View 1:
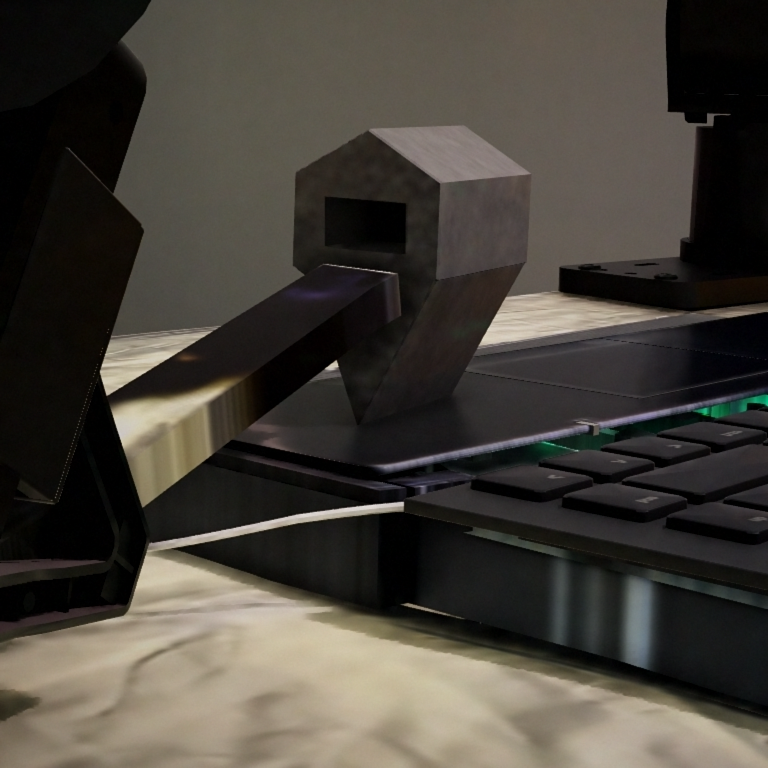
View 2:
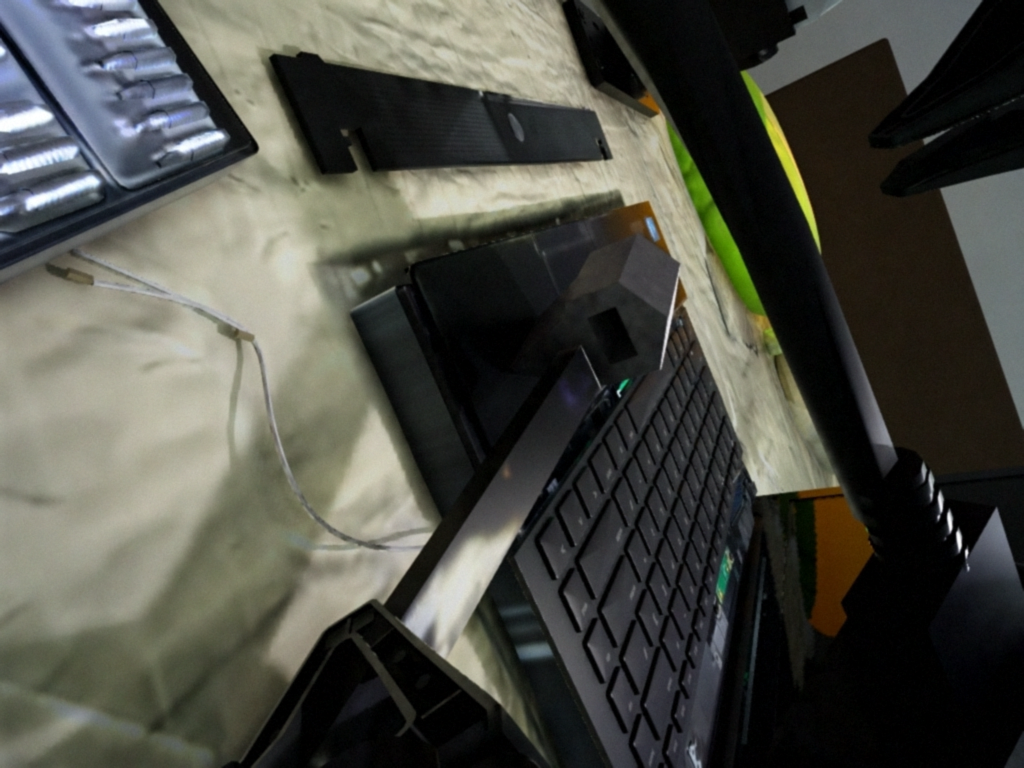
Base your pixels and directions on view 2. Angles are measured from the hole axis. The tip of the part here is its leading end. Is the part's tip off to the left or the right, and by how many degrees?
The right, 7°
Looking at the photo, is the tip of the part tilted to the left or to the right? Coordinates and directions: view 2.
To the right.
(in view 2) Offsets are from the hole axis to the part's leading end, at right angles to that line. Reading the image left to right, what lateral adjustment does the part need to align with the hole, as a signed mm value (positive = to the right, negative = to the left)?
+5.7 mm
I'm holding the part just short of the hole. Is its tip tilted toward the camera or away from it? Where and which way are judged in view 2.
Toward the camera.
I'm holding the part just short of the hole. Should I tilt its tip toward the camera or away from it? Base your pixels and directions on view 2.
Away from the camera.
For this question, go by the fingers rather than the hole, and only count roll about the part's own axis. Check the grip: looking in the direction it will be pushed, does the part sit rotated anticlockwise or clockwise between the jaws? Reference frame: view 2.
It sits rotated clockwise between the jaws.
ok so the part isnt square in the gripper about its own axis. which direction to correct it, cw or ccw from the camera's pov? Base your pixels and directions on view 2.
ccw
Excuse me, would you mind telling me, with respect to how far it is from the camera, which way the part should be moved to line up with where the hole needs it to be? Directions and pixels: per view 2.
Nearer the camera
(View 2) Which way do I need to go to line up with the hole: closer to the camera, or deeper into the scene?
Closer to the camera.
